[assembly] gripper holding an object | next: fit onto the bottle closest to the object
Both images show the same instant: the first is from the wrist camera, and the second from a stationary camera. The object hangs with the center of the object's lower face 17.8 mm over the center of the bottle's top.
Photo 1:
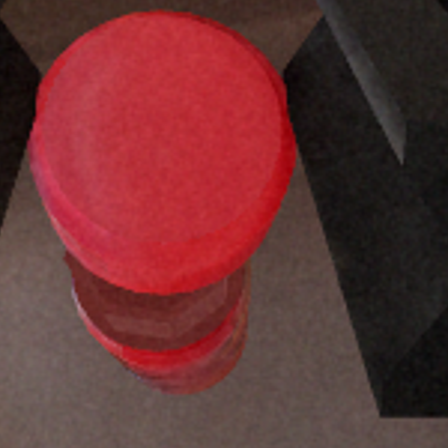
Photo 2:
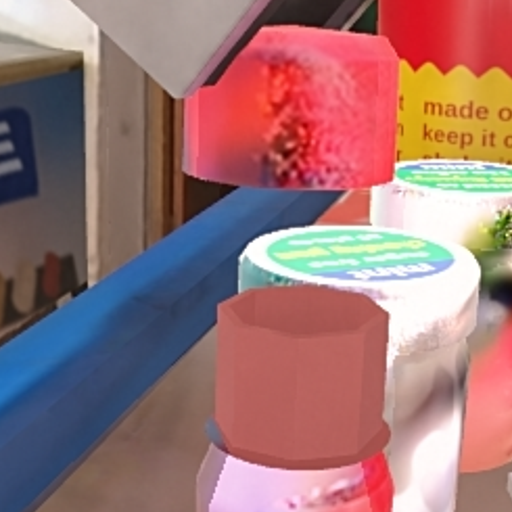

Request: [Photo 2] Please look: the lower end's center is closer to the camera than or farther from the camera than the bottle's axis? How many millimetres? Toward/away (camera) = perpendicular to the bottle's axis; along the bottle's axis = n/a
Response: 4 mm farther
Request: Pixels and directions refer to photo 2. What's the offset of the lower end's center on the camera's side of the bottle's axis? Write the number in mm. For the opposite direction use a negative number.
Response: -4
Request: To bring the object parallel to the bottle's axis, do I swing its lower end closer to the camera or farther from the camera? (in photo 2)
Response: Farther
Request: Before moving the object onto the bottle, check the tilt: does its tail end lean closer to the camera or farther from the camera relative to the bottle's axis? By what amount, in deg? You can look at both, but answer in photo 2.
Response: 4 degrees farther
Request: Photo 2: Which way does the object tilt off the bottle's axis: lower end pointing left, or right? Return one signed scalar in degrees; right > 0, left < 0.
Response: -1
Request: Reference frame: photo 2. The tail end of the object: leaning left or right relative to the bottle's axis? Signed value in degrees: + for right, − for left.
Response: +1
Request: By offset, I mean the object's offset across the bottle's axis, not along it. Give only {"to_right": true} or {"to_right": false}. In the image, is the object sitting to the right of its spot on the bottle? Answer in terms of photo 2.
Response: {"to_right": false}
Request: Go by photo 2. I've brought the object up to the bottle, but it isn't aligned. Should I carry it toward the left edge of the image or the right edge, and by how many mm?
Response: The right edge, 3 mm
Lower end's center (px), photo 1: (162, 177)
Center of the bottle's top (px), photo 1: (148, 238)
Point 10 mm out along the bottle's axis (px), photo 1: (142, 221)
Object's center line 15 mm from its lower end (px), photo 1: (162, 139)
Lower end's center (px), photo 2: (288, 175)
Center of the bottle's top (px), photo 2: (303, 309)
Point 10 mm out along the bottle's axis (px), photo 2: (306, 238)
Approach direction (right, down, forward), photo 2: [0.01, 0.97, 0.24]
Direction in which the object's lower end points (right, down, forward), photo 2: [-0.02, 0.98, 0.18]
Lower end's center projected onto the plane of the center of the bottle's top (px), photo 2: (284, 299)
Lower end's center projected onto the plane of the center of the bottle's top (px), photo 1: (170, 212)
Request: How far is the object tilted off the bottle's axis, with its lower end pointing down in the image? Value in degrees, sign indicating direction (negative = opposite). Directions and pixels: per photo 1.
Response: 0
